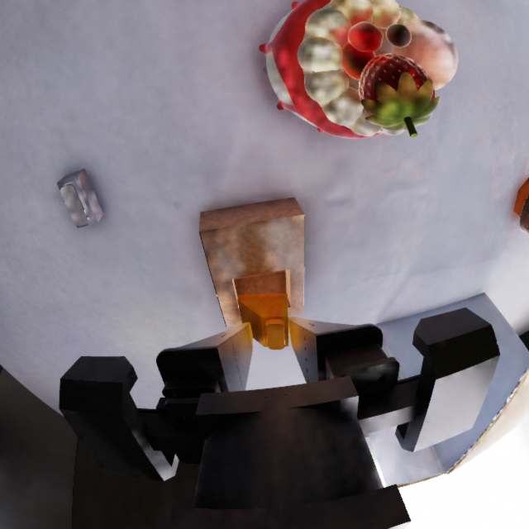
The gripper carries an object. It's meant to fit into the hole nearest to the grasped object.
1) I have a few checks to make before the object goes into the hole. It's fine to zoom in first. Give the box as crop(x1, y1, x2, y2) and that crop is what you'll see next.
crop(200, 230, 310, 340)
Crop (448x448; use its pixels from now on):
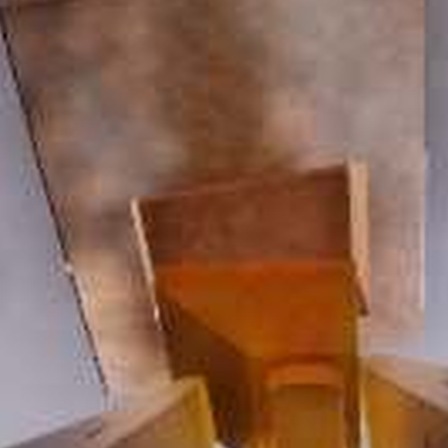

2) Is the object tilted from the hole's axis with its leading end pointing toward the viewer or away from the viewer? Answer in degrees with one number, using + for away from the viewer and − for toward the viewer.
3

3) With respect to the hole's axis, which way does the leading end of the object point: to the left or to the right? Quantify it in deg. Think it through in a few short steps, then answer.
Leading end at [262, 329]
20 mm back along its center line: [257, 425]
If it were straight, that would be at [283, 425]
The difference has a component of 25.7 px to the left
At about 6.51 px/mm, that's 25.7 / 6.51 = 3.9 mm
Its tail end leans asin(3.9 / 20) = 11° that way, so its leading end points to the right
Final answer: 11 deg right

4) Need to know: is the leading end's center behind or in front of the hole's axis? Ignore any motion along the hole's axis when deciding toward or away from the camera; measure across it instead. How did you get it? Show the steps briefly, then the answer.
Leading end at [262, 329], hole at [258, 263]
Gap along the axis ≈ 3.8 mm
Pushed straight in, it lands at [259, 313]
Its miss has a component of 49.1 px away from the viewer
Scale that way ≈ 4.11 px/mm
Offset = 49.1 / 4.11 = 11.9 mm
Final answer: Behind

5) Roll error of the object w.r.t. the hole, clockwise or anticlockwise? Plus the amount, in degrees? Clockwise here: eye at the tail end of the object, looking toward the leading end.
1 deg clockwise

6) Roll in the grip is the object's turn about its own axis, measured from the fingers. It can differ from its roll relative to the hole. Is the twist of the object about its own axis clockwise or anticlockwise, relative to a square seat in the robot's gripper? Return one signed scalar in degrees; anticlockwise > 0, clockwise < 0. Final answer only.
-2

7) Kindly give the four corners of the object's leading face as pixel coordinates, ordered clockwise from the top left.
[154, 263], [357, 258], [360, 388], [180, 391]

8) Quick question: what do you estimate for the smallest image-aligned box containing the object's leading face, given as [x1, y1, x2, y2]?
[154, 258, 360, 391]

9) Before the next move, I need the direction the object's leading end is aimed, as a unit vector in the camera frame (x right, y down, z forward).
[0.04, -0.62, 0.78]

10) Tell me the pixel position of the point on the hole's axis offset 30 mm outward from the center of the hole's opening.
[292, 410]

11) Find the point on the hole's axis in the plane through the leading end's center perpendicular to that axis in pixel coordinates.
[262, 279]

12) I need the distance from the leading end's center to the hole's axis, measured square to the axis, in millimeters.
12.1
